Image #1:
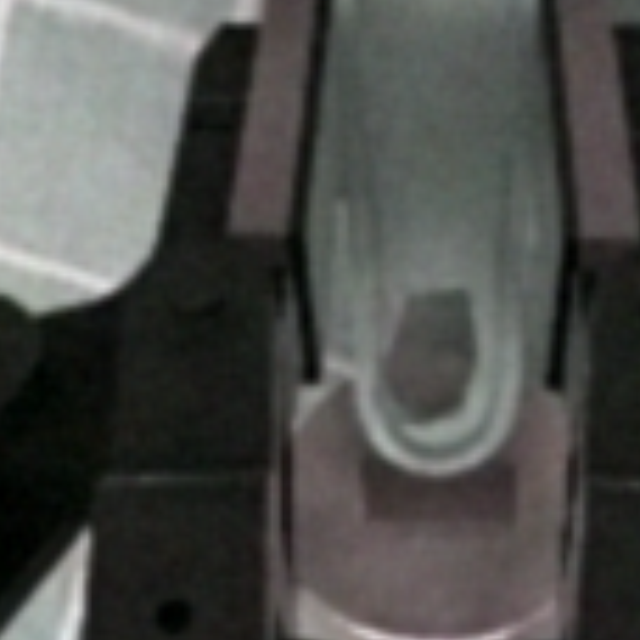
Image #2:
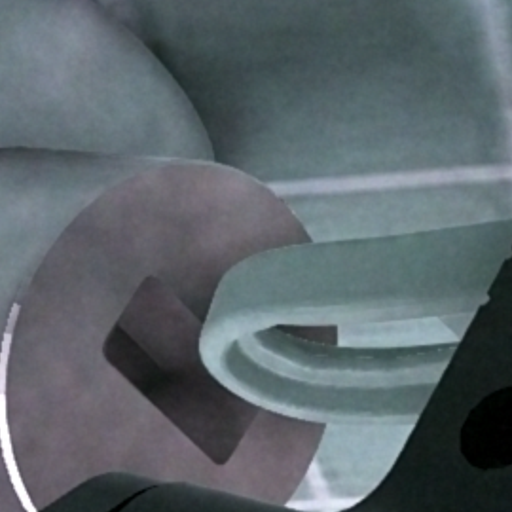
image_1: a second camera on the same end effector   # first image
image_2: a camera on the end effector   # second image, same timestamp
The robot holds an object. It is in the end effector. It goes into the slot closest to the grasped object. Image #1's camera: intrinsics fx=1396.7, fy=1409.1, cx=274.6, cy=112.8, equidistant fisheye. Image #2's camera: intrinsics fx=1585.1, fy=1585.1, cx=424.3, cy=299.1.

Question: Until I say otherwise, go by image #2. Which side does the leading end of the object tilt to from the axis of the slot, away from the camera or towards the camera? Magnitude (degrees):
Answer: towards, 7 degrees
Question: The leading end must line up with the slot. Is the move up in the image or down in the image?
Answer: down
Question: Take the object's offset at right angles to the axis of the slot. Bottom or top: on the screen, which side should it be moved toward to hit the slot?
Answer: bottom
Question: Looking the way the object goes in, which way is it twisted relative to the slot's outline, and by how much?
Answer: Counterclockwise, 2°
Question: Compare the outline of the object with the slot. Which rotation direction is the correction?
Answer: Clockwise
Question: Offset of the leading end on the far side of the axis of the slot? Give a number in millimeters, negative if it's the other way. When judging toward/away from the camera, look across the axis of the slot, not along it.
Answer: 1.2
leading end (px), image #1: (435, 456)
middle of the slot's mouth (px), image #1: (438, 492)
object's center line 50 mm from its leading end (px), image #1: (435, 131)
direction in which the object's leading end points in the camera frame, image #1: [0.07, 0.85, 0.52]
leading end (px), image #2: (223, 347)
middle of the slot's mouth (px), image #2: (187, 372)
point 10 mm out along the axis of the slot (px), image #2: (250, 386)
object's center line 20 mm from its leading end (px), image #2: (381, 331)
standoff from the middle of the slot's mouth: 3.3 mm
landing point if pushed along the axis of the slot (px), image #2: (202, 343)
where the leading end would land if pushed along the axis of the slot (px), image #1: (435, 468)
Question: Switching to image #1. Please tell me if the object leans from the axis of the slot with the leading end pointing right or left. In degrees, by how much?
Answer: left, 1 degree
